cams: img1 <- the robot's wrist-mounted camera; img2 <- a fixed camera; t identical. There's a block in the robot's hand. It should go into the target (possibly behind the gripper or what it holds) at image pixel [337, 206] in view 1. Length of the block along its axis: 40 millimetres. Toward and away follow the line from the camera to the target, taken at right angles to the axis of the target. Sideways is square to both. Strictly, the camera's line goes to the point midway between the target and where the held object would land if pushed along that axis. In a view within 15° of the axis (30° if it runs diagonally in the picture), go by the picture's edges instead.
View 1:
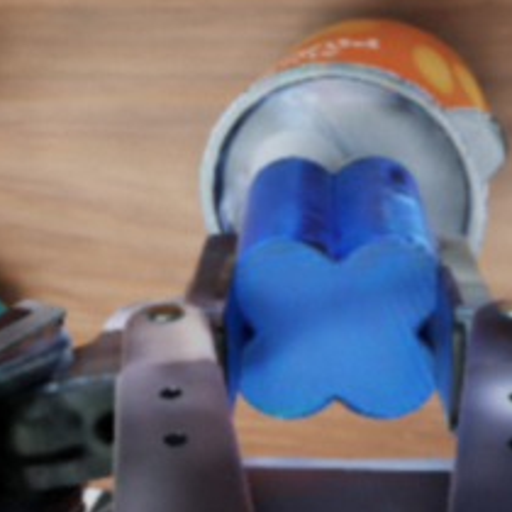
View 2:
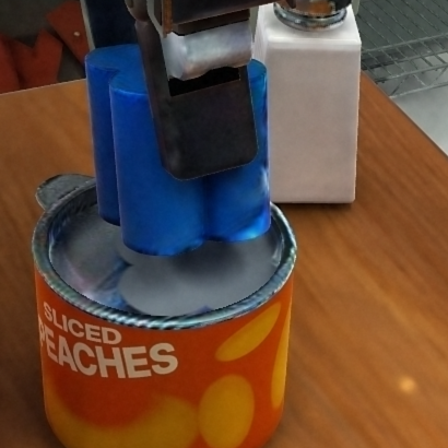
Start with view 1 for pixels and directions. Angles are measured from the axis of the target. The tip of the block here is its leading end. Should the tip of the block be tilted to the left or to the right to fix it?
The tip should be tilted to the right.

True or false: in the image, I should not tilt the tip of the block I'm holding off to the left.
True

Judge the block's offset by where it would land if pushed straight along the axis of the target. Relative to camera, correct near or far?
Near

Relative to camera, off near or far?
Far

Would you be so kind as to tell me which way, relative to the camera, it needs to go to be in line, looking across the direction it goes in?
Toward the camera
